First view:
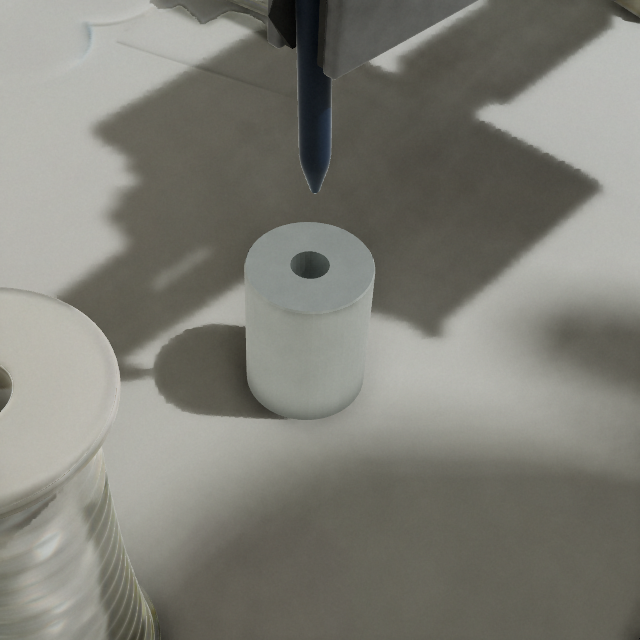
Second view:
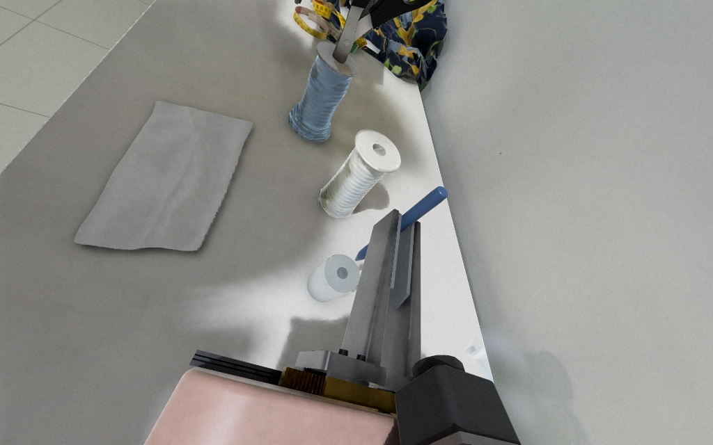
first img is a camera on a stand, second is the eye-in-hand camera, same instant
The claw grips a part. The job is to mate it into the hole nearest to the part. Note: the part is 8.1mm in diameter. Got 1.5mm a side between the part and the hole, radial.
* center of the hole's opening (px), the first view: (310, 264)
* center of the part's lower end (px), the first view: (315, 194)
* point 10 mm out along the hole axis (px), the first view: (311, 238)
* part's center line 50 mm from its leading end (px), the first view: (314, 30)
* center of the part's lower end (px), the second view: (355, 260)
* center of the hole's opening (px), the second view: (342, 272)
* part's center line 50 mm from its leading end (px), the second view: (389, 233)
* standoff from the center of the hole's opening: 28.7 mm
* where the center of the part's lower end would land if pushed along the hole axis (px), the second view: (340, 270)
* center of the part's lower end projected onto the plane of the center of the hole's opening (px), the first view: (311, 272)

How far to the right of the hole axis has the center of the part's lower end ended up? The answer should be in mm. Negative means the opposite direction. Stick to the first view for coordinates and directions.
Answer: 0.5

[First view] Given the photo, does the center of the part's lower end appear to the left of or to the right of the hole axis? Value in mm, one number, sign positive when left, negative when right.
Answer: -0.5

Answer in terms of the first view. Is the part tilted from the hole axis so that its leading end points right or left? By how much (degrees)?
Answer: right, 2°

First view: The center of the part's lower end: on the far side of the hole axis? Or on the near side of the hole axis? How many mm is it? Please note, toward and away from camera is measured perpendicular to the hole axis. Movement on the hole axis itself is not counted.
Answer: near side, 3.1 mm

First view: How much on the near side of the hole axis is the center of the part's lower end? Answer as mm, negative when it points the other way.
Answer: 3.1

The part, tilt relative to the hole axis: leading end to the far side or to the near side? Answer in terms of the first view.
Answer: far side

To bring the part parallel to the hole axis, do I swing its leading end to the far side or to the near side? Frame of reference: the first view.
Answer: near side
